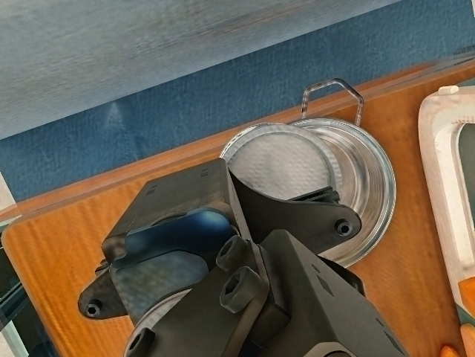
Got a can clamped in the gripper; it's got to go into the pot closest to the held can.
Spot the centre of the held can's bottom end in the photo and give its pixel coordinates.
[269, 177]
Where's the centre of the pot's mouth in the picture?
[317, 200]
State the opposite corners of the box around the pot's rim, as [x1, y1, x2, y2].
[238, 119, 393, 273]
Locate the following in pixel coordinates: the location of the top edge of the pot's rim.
[321, 119]
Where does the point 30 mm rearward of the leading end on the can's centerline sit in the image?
[278, 188]
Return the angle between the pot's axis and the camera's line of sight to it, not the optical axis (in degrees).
23 degrees
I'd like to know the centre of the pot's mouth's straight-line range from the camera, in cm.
22.0 cm
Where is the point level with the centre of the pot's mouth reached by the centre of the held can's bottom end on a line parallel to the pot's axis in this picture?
[268, 176]
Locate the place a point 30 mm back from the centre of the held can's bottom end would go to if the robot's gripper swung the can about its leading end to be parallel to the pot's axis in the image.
[278, 189]
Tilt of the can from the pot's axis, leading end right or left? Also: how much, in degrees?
0 degrees
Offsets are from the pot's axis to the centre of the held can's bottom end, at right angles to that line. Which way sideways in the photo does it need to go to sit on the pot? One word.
right
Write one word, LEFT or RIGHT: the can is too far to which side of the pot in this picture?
LEFT
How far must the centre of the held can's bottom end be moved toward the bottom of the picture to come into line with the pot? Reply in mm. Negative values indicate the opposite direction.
15.3
